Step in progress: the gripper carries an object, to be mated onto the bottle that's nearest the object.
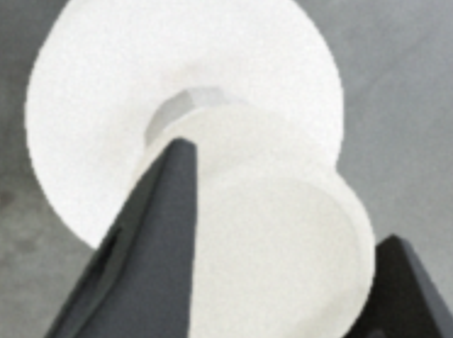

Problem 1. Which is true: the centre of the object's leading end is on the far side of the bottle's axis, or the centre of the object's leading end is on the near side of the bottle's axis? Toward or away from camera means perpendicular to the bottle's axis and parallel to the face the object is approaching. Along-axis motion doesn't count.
near side
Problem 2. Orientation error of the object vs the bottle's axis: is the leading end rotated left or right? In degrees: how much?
left, 1 degree
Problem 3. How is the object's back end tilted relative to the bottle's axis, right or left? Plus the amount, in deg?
right, 1 degree
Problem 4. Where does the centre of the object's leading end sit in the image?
(233, 209)
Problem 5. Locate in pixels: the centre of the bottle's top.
(214, 170)
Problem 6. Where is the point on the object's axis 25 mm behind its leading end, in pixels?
(263, 274)
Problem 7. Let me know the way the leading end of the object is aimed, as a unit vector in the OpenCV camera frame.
[-0.25, -0.18, 0.95]
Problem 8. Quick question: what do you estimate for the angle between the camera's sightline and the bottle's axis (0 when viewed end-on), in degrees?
22 degrees
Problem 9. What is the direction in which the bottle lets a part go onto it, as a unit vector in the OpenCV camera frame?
[-0.23, -0.20, 0.95]
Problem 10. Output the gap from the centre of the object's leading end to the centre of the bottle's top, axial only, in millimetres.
40 mm
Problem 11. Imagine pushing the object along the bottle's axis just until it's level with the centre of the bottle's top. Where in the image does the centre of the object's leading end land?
(206, 141)
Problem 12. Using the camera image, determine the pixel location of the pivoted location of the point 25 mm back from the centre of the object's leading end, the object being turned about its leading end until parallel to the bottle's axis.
(260, 276)
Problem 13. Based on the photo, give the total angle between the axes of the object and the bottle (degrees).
1 degree
